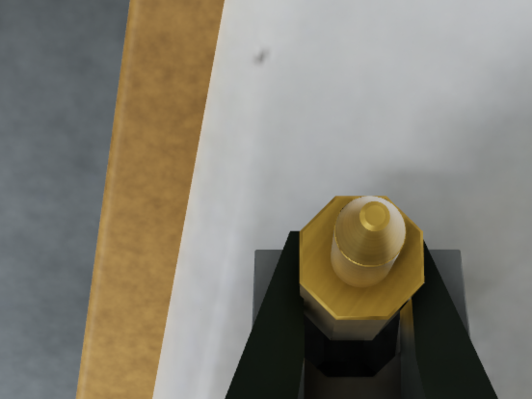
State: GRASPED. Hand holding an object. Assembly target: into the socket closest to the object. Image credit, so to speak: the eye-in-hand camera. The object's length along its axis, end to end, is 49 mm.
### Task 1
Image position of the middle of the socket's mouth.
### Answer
(348, 328)

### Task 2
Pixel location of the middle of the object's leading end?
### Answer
(350, 290)

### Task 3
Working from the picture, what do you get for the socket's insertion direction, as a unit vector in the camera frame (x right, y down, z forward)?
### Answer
[-0.02, 0.66, 0.75]

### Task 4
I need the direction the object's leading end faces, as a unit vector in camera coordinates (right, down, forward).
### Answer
[-0.02, 0.25, 0.97]

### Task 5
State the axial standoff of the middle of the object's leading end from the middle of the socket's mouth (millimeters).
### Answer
4 mm

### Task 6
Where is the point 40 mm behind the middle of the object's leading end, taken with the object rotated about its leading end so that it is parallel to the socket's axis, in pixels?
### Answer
(365, 53)

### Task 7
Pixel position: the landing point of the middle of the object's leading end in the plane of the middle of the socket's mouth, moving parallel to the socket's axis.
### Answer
(349, 308)

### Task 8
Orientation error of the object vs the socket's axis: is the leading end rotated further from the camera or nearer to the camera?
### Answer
Further

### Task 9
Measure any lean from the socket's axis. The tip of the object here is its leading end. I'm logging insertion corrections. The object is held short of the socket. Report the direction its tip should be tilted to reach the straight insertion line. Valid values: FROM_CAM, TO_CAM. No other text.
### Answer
TO_CAM

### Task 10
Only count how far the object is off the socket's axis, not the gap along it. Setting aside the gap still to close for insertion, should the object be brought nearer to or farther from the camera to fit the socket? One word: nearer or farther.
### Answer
nearer

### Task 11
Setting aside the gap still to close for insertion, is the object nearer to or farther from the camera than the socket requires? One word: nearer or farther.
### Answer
farther

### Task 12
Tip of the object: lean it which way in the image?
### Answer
Right
